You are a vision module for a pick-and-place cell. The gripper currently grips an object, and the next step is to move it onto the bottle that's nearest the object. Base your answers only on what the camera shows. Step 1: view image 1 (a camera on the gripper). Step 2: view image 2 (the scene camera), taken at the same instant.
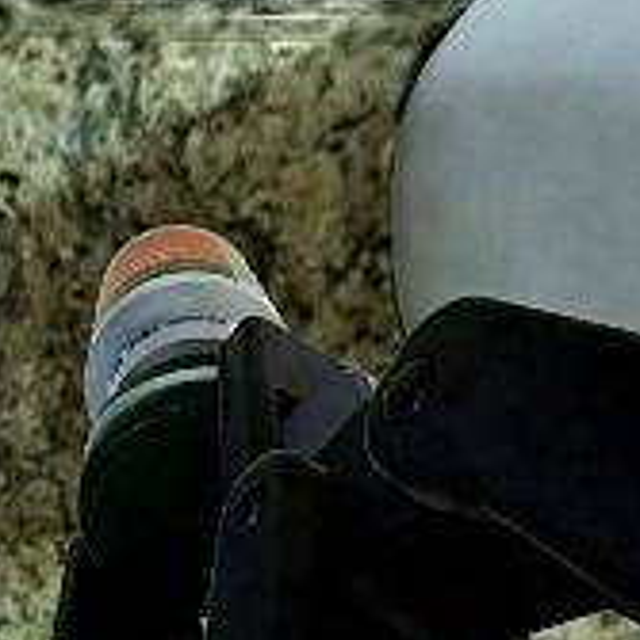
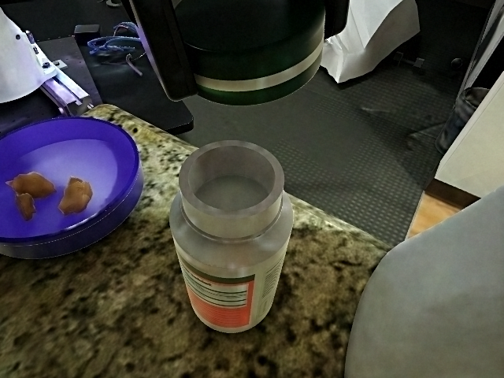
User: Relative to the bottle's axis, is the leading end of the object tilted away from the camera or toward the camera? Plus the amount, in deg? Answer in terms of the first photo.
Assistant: toward, 10 degrees

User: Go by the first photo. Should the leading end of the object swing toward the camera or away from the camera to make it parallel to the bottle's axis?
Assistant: away

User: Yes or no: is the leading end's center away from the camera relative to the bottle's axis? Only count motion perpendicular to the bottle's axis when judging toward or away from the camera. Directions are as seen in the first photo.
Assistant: no

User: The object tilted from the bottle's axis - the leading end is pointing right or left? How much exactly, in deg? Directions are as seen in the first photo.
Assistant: right, 6 degrees

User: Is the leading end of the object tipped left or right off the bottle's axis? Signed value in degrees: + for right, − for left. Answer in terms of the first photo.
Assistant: 6

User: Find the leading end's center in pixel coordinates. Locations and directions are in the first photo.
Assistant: (214, 462)

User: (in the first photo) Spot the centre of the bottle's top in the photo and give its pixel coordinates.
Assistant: (200, 424)

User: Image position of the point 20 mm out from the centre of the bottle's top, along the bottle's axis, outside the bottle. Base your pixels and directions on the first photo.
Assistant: (208, 468)

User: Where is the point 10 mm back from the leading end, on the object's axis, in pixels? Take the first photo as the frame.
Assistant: (215, 504)

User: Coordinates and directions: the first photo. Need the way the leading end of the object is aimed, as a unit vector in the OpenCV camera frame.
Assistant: [0.04, -0.48, 0.87]

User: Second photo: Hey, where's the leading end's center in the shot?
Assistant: (250, 57)

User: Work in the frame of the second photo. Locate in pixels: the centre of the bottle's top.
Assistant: (232, 175)

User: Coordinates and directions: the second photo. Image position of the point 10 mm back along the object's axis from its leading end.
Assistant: (245, 23)

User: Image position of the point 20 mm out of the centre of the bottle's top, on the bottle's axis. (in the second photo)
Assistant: (231, 131)

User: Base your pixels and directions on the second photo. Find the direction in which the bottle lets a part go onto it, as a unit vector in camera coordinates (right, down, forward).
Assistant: [-0.05, 0.64, 0.77]

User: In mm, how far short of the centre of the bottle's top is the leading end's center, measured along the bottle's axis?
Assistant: 39.0 mm

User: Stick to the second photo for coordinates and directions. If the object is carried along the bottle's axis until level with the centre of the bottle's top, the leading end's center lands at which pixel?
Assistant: (245, 157)

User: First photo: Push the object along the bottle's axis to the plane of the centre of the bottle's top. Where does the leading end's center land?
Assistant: (197, 376)

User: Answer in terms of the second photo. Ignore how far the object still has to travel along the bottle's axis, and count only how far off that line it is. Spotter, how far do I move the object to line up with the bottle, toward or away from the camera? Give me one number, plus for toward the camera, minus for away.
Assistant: +9.3 mm
